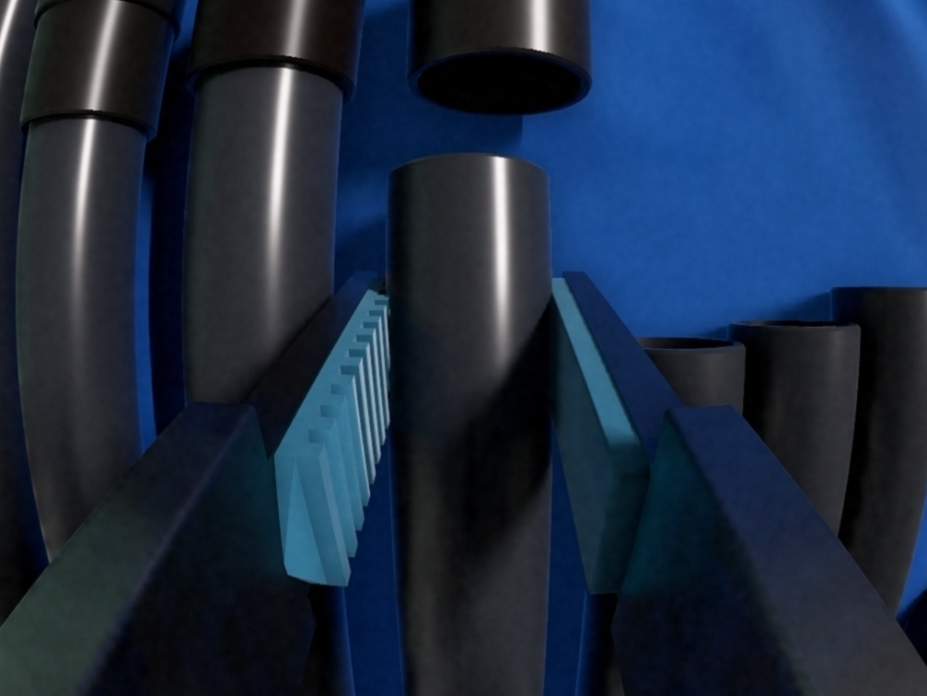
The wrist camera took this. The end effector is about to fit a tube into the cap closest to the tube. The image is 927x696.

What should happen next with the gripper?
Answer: Swing the tube's tail end 4.2° further from the camera, pivoting on its leading end. Shift the tube 5 mm to the right and 2 mm nearer to the camera. Then slide it straight in.
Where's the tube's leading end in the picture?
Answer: (468, 177)
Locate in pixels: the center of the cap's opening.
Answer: (499, 88)
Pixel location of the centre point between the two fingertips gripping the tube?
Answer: (469, 321)
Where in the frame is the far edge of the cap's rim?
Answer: (496, 113)
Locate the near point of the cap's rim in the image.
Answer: (502, 53)
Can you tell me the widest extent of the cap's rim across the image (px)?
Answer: 162 px
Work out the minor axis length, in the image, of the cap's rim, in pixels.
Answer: 59 px
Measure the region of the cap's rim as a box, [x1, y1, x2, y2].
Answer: [418, 54, 581, 113]
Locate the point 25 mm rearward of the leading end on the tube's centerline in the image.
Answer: (469, 339)
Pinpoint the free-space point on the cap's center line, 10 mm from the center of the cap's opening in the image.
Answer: (498, 147)
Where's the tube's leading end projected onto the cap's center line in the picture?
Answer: (497, 175)
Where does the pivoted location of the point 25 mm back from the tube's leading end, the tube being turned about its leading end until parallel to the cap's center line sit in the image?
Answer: (464, 338)
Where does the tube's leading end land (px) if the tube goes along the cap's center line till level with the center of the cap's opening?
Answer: (470, 91)
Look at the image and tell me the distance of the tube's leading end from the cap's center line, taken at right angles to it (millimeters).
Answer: 5 mm
